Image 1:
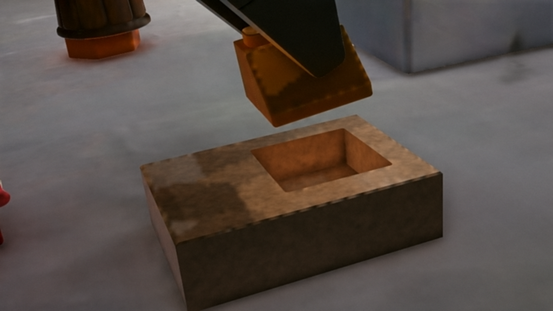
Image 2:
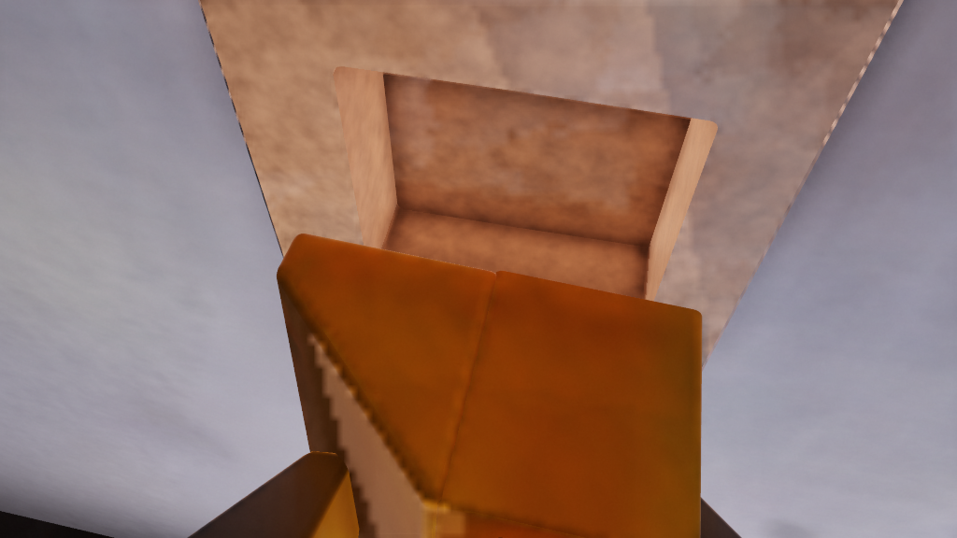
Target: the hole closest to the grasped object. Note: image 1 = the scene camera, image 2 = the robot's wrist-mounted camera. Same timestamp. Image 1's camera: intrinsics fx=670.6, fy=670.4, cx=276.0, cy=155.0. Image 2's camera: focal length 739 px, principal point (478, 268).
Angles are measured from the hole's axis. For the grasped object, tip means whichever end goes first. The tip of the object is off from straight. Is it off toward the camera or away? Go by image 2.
away
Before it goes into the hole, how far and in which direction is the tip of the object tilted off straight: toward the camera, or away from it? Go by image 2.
6° away from the camera
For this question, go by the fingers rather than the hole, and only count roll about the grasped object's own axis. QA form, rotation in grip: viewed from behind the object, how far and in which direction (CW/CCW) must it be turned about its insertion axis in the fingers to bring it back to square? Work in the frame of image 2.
3° CCW
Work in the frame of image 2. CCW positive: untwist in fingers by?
+3°
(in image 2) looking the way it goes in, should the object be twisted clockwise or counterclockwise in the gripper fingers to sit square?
counterclockwise
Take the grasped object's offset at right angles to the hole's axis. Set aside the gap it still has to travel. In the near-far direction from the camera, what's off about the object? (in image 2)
It's too near the camera.
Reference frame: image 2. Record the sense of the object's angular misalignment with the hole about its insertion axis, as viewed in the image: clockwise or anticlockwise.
clockwise
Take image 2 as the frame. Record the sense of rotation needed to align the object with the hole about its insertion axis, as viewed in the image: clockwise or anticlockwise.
anticlockwise
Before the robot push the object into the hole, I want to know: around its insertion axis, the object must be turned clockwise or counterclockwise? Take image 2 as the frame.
Counterclockwise
